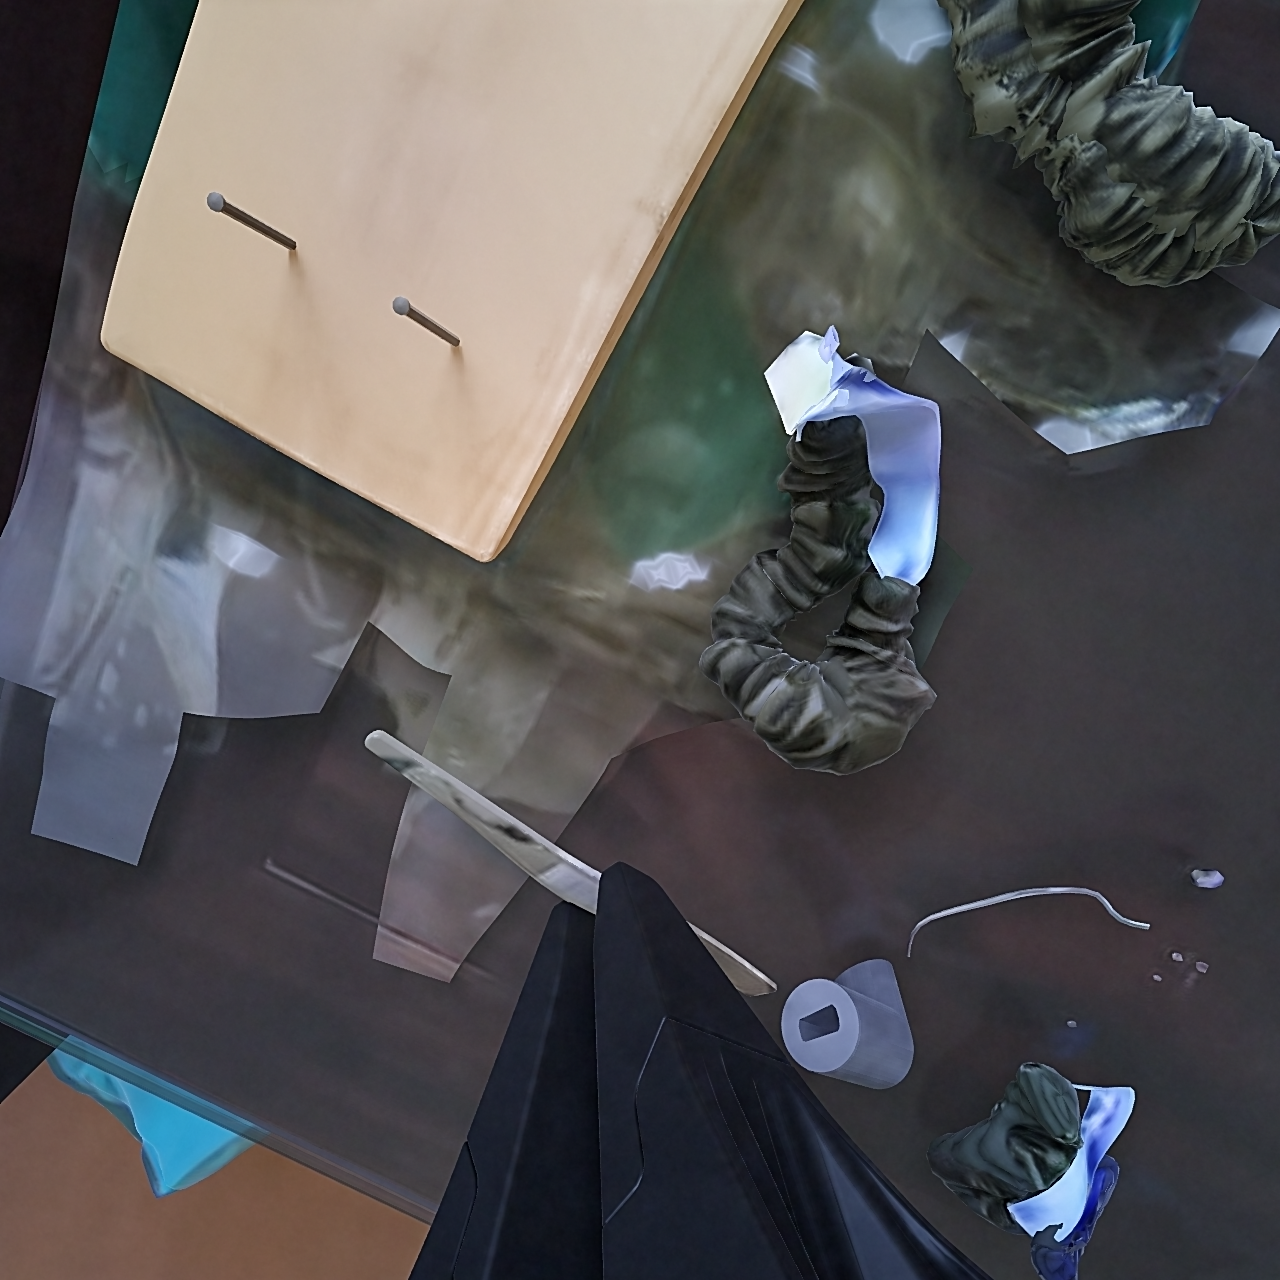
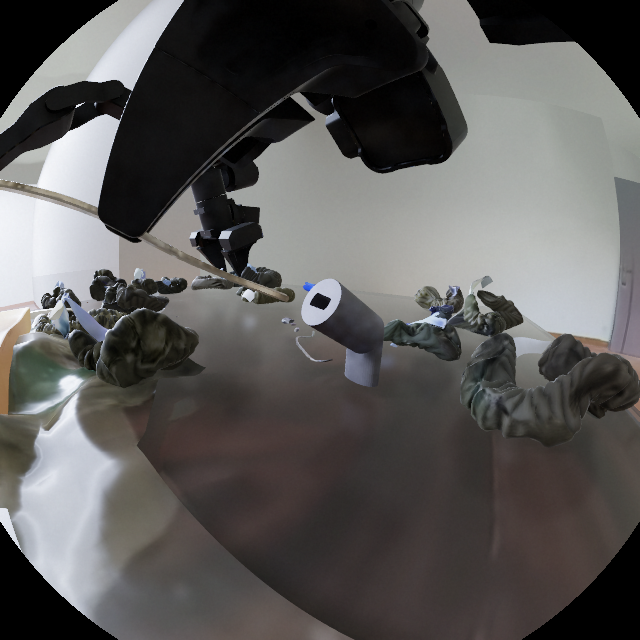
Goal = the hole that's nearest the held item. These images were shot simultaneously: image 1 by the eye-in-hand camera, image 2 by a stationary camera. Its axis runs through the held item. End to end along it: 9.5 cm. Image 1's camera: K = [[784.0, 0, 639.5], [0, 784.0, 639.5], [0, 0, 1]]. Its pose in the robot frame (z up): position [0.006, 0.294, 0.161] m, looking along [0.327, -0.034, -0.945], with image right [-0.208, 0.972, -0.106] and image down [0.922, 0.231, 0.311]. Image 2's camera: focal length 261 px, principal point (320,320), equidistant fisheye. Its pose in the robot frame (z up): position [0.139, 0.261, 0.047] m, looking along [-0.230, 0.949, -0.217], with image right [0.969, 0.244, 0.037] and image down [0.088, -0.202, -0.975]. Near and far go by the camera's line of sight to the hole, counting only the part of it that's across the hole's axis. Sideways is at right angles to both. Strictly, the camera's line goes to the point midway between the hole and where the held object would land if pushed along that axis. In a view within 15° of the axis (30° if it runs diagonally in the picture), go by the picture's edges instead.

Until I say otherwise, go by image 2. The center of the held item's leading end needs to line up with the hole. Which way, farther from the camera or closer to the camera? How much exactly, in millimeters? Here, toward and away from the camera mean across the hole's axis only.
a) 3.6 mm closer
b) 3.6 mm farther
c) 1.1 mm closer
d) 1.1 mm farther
b

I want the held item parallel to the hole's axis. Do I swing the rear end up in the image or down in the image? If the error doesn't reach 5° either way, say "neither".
up

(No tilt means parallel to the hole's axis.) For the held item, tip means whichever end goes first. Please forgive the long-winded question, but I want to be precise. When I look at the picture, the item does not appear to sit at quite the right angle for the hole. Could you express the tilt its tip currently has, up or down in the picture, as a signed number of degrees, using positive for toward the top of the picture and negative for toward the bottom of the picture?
+8°
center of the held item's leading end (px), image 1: (766,992)
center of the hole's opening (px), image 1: (818,1024)
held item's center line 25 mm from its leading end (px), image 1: (690,943)
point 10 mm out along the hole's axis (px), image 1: (794,1015)
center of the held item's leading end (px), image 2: (288,298)
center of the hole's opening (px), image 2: (320,301)
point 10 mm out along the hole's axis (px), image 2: (298,285)
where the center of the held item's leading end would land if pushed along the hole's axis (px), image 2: (318,317)
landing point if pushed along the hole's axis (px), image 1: (797,1003)

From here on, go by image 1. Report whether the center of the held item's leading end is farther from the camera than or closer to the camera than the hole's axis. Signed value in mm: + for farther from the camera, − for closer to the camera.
5.4

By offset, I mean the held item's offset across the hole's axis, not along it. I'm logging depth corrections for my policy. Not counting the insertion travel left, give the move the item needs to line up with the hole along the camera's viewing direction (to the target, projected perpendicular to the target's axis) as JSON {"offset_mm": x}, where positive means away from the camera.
{"offset_mm": -5.4}

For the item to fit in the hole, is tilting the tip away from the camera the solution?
Yes

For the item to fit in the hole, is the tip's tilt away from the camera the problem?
No
